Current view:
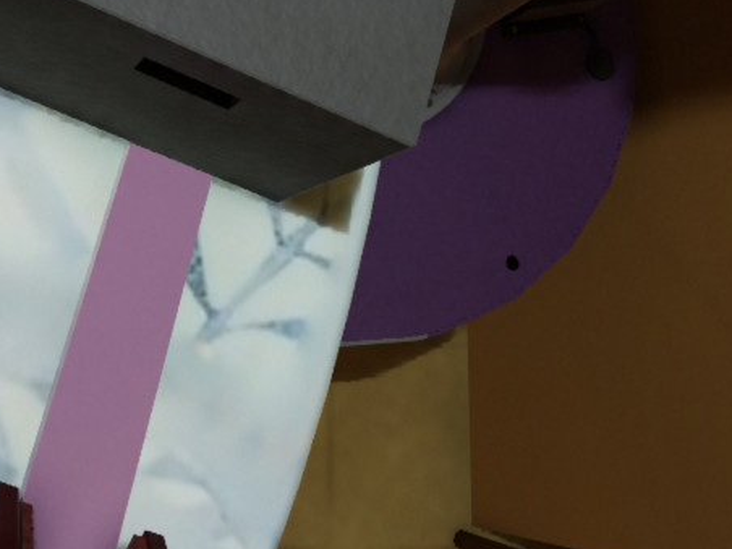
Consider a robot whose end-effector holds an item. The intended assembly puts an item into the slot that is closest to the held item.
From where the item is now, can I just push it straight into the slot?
Not yet. Tilt the item's back end 3 degrees left and 10 degrees to the far side, pivoting on its leading end. Shift the item 1.7 mm left and 3.3 mm to the near side. Then push it straight in.
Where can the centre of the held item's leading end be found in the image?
(168, 163)
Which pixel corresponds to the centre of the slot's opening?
(187, 84)
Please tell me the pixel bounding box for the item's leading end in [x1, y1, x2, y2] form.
[123, 142, 212, 183]
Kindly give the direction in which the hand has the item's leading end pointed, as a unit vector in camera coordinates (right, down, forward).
[0.24, -0.86, 0.45]
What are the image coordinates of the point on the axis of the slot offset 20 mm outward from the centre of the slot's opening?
(159, 166)
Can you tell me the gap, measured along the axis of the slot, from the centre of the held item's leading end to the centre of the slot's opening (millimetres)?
17.8 mm
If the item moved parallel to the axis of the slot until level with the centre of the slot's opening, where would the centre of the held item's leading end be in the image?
(192, 91)
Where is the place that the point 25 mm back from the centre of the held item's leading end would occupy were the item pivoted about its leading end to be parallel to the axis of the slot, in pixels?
(131, 270)
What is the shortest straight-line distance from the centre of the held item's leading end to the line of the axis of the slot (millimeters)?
3.7 mm
